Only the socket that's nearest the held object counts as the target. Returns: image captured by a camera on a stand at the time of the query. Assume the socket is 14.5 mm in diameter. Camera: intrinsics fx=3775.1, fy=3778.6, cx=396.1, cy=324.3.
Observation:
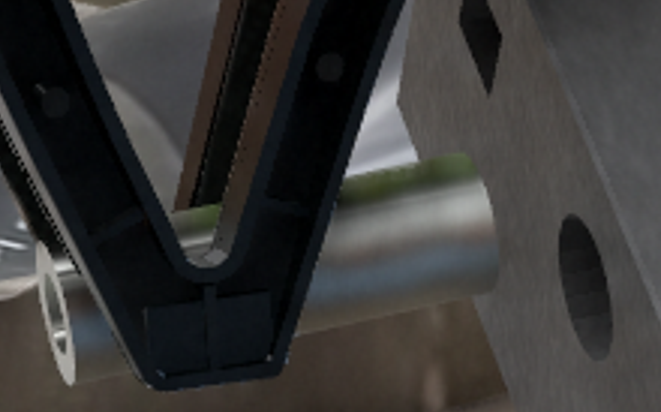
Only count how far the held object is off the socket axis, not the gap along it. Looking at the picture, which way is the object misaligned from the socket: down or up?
Up
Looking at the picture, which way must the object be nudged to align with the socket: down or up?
Down
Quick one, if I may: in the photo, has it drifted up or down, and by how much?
Up, 8.4 mm
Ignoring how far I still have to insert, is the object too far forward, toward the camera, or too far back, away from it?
It's too far back.
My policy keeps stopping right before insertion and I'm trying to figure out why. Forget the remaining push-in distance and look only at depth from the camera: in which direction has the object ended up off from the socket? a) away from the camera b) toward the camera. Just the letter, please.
a
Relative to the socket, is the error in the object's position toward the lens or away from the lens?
Away from the lens
